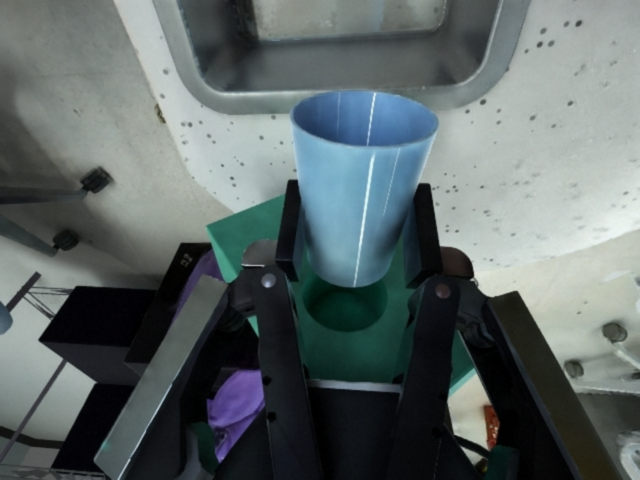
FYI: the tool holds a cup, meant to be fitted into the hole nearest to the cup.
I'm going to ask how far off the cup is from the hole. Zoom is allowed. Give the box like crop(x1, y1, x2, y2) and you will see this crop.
crop(160, 30, 520, 390)
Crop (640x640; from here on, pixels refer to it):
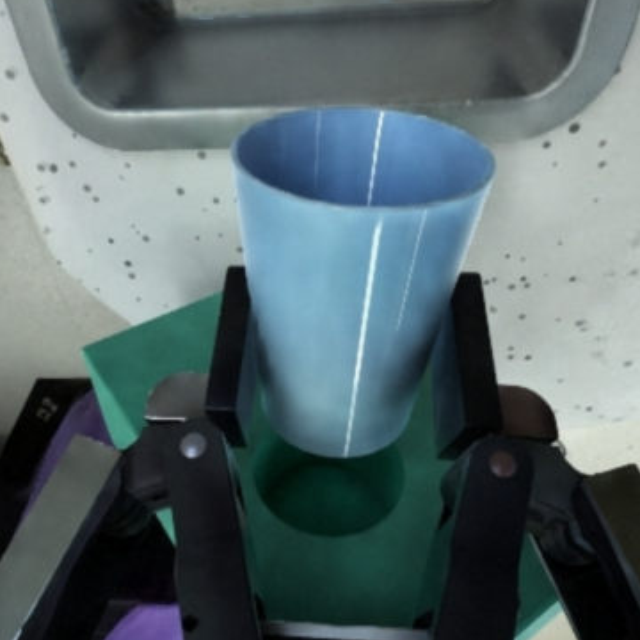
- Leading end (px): (335,403)
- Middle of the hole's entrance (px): (328,466)
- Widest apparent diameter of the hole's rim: 153 px
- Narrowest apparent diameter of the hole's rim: 128 px
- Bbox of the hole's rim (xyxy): [252, 408, 404, 536]
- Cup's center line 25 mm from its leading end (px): (343,326)
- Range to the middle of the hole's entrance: 17.1 cm
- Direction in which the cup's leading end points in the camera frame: [-0.01, 0.75, 0.67]
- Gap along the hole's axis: 24.6 mm
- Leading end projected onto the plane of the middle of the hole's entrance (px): (328,457)
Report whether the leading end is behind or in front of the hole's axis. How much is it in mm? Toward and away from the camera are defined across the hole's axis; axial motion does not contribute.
3.1 mm behind
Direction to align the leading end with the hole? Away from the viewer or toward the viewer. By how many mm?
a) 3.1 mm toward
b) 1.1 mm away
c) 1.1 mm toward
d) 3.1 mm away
a
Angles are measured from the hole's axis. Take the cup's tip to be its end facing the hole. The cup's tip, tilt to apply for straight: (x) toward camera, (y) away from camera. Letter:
y
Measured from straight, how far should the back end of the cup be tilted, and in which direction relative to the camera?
5°, toward the camera
